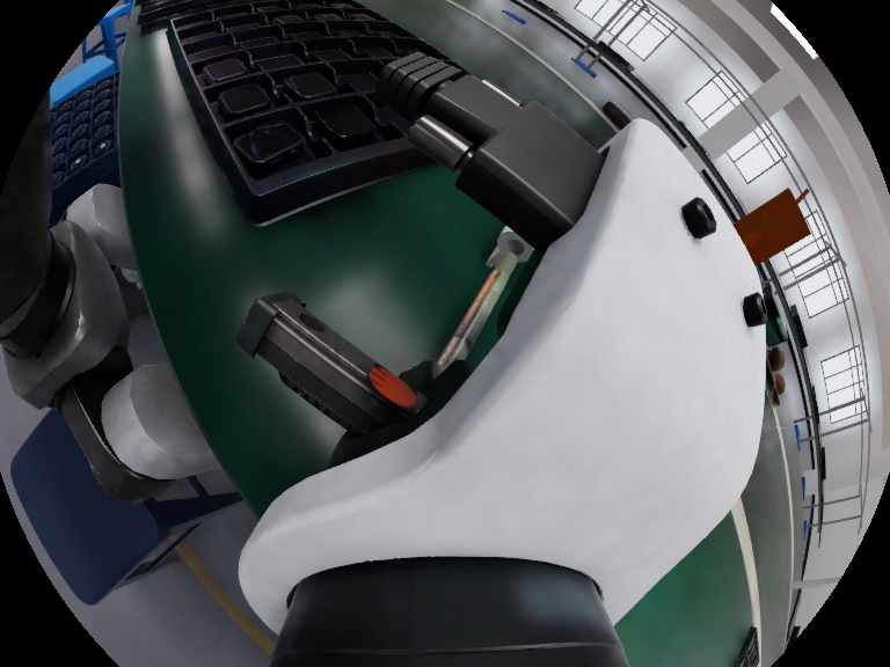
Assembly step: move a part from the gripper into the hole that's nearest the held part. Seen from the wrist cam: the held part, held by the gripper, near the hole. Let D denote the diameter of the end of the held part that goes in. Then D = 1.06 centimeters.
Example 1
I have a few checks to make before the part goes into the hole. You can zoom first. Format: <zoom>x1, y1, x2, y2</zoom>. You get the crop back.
<zoom>480, 210, 600, 330</zoom>
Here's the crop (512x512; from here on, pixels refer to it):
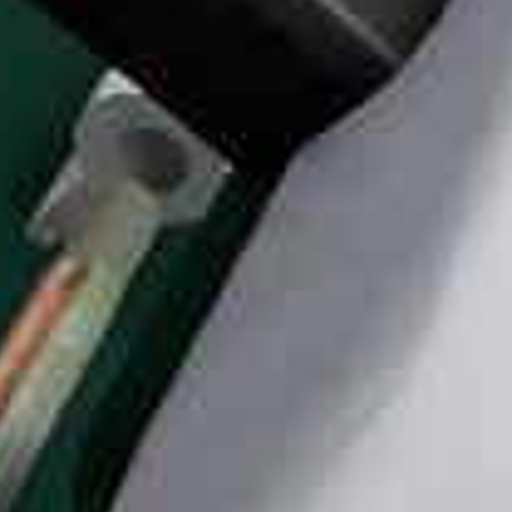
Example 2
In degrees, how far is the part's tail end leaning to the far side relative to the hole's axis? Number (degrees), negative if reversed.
4.8
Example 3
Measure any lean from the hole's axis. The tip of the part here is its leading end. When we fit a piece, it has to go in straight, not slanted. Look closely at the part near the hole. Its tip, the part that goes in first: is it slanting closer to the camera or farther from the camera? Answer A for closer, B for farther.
A
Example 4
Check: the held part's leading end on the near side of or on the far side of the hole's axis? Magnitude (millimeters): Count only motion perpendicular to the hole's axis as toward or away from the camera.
near side, 7.1 mm
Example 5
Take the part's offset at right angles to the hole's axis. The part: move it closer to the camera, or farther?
Farther
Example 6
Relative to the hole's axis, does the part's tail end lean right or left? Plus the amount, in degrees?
left, 0.6 degrees
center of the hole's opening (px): (149, 160)
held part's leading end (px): (130, 202)
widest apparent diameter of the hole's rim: 83 px
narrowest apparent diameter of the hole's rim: 62 px
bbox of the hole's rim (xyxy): [111, 125, 188, 193]
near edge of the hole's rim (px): (165, 132)
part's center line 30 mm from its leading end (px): (44, 353)
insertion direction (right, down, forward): [0.45, -0.74, 0.50]
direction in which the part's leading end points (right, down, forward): [0.48, -0.77, 0.43]
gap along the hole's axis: 18.4 mm
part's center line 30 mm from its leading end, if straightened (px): (52, 343)
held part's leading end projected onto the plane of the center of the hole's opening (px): (170, 130)
